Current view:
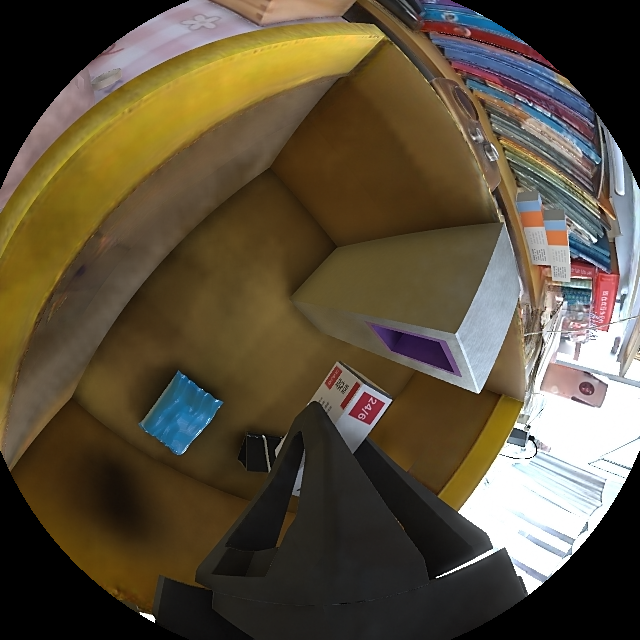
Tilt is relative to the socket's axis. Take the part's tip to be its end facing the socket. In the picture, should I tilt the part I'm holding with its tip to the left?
No

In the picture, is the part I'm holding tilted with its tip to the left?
Yes

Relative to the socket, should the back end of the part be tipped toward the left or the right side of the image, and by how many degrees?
Toward the left side, 4 degrees

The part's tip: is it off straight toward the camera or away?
Toward, by 11°.

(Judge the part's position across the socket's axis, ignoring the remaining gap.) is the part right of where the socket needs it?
no

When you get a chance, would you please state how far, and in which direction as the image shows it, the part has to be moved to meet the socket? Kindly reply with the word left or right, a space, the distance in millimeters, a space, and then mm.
right 7.8 mm

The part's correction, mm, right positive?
7.8 mm

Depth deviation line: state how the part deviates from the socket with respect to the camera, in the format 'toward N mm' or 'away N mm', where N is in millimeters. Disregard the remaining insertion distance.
away 17.3 mm

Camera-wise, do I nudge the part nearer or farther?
nearer
